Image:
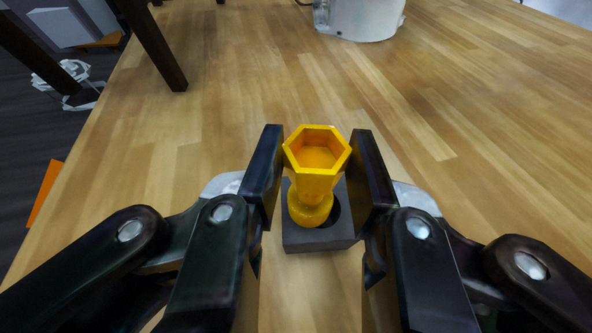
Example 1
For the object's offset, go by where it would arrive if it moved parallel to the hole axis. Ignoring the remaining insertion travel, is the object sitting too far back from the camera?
No.
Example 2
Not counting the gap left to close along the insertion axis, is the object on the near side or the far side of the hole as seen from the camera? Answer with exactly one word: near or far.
near
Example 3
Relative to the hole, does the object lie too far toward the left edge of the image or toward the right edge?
It lies too far toward the left edge.
